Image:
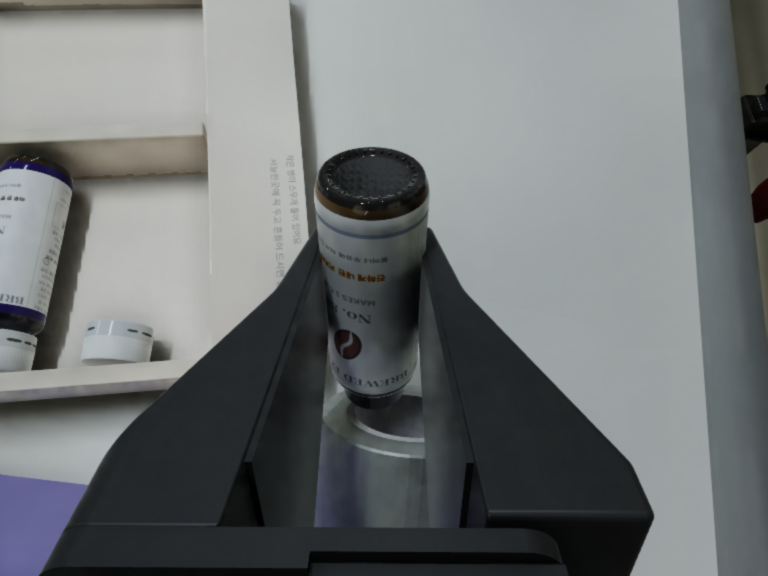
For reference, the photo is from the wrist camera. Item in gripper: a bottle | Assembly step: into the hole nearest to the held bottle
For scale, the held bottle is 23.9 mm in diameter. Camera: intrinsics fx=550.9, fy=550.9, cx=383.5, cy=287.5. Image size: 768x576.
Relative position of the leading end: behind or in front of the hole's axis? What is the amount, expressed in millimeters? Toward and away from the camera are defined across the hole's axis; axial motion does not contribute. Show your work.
Leading end at (373,383), hole at (407,414)
Gap along the axis ≈ 6.0 mm
Pushed straight in, it lands at (372,403)
Its miss has a component of 8.1 px away from the viewer
Scale that way ≈ 1.36 px/mm
Offset = 8.1 / 1.36 = 6.0 mm
=> 6.0 mm behind
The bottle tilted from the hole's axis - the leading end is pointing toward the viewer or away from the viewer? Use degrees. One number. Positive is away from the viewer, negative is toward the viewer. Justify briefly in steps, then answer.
If it were straight, the bottle would be seen about 70° from end-on
It's seen about 37° from end-on
Its tail end leans 70 - 37 = 33° toward the viewer, so its leading end points away from the viewer
=> +33
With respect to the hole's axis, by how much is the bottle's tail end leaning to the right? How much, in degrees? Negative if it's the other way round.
-2
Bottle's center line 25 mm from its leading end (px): (373,324)
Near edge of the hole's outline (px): (407,437)
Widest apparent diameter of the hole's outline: 106 px
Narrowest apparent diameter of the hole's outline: 42 px
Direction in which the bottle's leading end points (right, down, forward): [-0.01, 0.73, 0.69]
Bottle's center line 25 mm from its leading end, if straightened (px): (380,299)
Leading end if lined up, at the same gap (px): (409,394)
